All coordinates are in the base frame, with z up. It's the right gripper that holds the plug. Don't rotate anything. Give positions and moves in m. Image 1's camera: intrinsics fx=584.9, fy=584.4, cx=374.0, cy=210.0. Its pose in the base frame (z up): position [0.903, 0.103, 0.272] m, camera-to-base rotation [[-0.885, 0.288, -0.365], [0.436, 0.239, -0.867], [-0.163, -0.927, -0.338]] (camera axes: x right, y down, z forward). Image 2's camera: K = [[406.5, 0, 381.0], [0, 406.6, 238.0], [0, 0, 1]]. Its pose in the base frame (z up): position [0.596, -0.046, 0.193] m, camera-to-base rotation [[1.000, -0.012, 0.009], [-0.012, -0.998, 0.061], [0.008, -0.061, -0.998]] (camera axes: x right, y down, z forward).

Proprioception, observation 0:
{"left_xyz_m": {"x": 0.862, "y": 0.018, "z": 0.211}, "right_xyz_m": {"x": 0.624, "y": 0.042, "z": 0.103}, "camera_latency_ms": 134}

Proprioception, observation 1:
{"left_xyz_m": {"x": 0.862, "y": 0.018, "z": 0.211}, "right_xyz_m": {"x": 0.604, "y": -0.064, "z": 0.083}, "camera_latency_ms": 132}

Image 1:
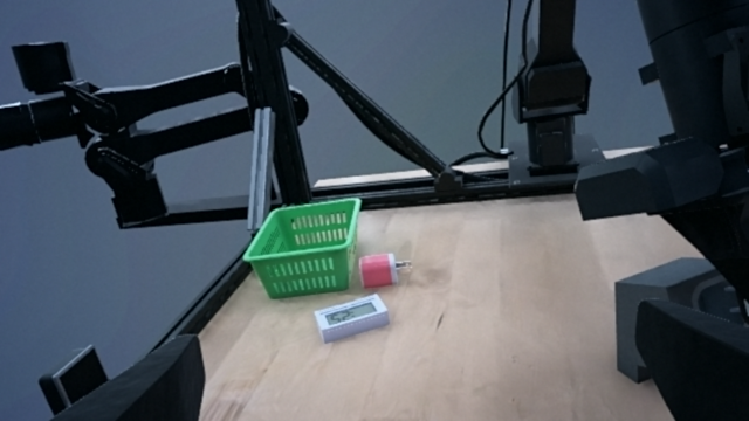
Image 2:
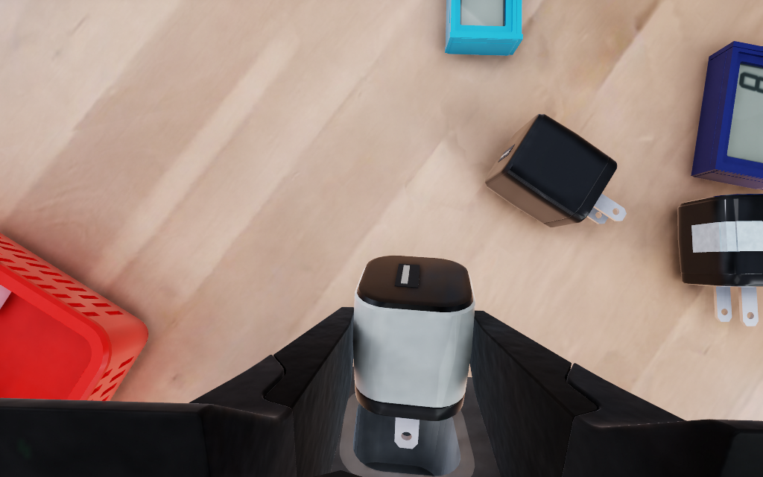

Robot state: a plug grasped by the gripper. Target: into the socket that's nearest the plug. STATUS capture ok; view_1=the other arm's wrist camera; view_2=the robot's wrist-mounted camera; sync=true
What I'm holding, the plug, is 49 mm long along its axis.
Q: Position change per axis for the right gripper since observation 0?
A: {"x": -0.020, "y": -0.106, "z": -0.020}
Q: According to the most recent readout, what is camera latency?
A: 132 ms
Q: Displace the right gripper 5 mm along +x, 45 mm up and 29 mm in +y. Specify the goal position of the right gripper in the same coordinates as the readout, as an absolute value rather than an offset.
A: {"x": 0.609, "y": -0.035, "z": 0.128}
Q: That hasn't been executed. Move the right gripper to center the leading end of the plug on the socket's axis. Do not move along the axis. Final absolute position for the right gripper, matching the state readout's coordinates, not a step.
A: {"x": 0.605, "y": -0.062, "z": 0.076}
